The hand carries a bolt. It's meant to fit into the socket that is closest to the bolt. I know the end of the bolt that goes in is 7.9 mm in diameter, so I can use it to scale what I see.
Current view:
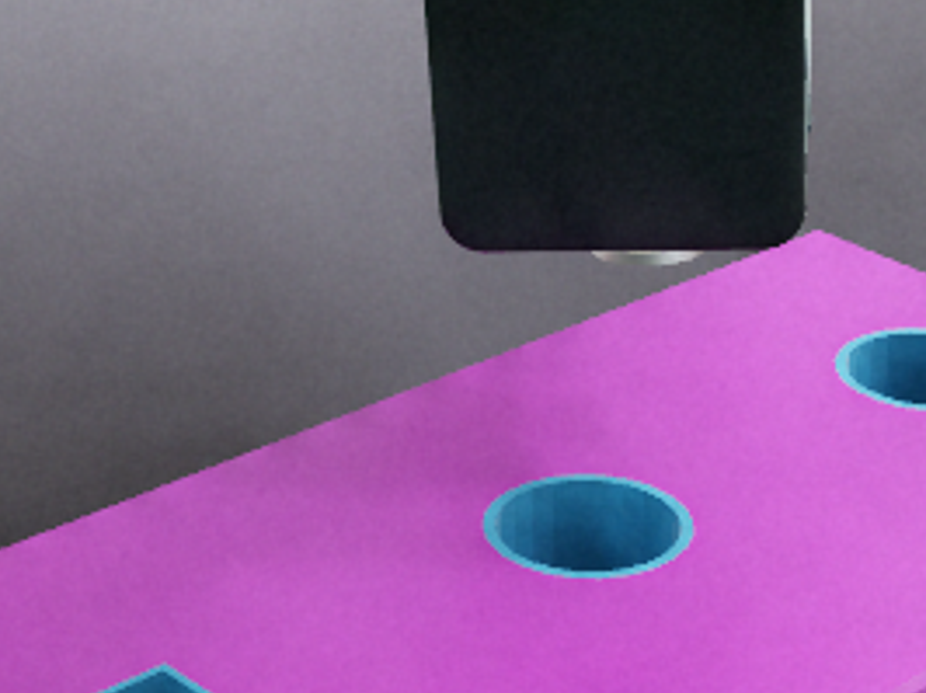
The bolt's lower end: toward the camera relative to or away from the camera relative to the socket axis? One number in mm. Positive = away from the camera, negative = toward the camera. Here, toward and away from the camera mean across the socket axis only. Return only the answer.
+6

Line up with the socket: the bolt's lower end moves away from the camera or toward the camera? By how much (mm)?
Toward, 6 mm

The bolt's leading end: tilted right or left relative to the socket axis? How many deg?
Right, 4.5°

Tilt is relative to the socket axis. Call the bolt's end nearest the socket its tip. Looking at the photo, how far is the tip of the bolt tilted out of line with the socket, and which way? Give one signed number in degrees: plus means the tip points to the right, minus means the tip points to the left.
4.5°

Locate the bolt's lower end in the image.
[650, 240]

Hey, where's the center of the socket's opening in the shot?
[588, 524]

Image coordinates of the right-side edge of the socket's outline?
[681, 527]

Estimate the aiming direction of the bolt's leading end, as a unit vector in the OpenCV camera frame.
[0.03, 0.94, 0.33]

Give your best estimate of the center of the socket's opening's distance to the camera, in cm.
18.5 cm

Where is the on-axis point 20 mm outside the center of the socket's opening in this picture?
[599, 231]

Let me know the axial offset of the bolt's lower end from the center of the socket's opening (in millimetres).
17 mm

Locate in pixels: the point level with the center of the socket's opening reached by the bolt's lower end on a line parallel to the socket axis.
[640, 477]
